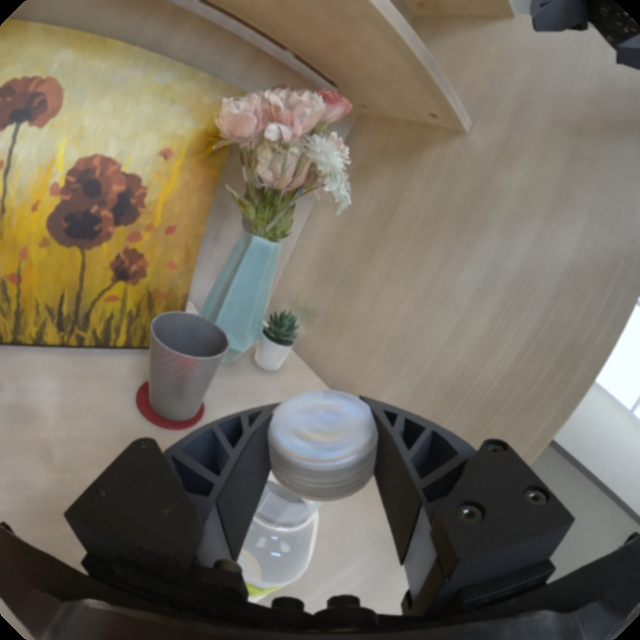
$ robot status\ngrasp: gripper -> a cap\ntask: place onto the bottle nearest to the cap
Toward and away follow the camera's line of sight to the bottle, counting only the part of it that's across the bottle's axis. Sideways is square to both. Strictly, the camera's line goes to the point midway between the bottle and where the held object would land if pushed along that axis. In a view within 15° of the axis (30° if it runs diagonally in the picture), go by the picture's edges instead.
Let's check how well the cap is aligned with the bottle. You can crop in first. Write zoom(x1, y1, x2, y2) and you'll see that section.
zoom(190, 380, 410, 600)
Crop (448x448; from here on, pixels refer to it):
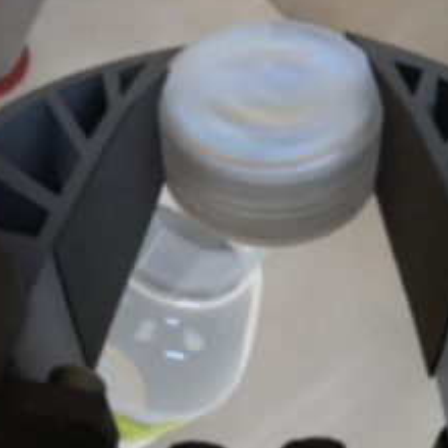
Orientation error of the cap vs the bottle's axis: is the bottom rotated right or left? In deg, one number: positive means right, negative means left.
22
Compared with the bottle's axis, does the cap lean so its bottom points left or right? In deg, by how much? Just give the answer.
Right, 22°
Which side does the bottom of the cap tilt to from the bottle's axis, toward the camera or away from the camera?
Away
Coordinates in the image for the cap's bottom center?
(271, 160)
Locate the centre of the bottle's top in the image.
(212, 186)
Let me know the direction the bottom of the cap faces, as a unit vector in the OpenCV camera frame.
[0.00, 0.92, 0.39]
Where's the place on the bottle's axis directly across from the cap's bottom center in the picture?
(240, 144)
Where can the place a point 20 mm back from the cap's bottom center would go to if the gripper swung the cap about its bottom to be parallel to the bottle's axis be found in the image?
(320, 90)
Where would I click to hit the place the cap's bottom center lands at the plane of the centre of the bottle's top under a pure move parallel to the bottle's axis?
(240, 202)
